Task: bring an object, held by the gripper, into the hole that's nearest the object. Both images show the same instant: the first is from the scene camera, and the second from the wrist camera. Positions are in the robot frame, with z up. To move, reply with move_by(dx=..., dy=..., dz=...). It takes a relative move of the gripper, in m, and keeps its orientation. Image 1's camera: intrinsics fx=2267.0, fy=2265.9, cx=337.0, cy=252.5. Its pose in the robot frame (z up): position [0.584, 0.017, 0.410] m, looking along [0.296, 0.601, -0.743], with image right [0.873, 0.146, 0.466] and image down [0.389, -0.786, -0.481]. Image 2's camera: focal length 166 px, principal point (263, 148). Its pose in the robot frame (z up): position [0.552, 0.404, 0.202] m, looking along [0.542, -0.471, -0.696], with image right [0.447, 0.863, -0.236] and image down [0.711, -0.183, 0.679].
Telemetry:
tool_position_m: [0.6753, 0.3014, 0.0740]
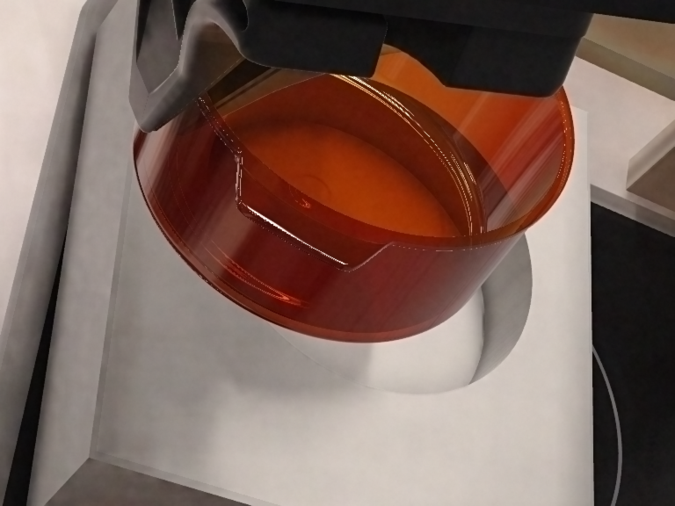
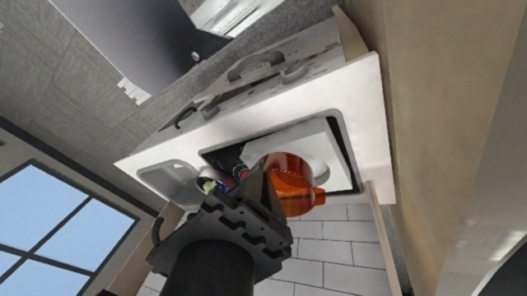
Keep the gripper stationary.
move_by(dx=0.0000, dy=0.0000, dz=0.0000)
